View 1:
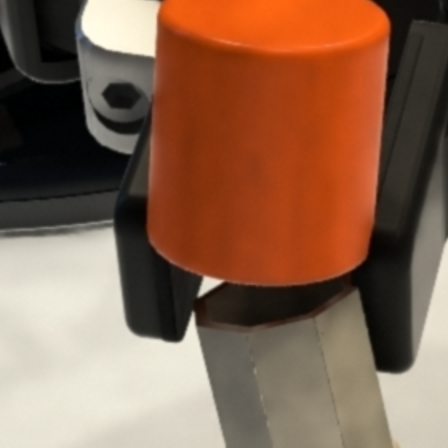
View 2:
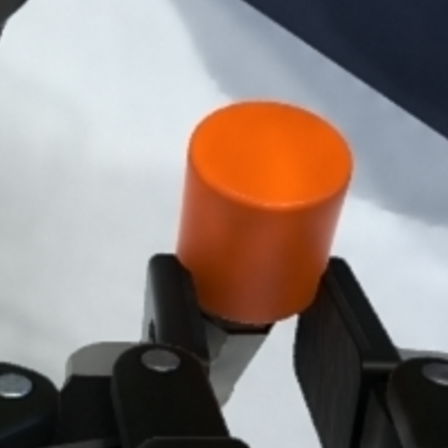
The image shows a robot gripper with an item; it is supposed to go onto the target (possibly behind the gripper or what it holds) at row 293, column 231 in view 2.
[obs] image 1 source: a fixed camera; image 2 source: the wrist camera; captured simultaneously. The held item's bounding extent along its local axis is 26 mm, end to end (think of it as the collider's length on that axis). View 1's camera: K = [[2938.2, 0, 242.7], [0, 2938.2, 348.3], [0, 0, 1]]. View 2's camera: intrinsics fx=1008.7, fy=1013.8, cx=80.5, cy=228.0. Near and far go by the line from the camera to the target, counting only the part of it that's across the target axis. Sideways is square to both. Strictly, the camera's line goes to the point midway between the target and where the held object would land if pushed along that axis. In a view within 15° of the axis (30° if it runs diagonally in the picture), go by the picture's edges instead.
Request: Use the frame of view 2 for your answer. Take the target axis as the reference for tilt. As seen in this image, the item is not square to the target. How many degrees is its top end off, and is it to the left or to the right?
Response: 13 degrees, to the left

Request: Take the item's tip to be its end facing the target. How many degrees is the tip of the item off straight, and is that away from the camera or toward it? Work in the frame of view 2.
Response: 9°, away from the camera
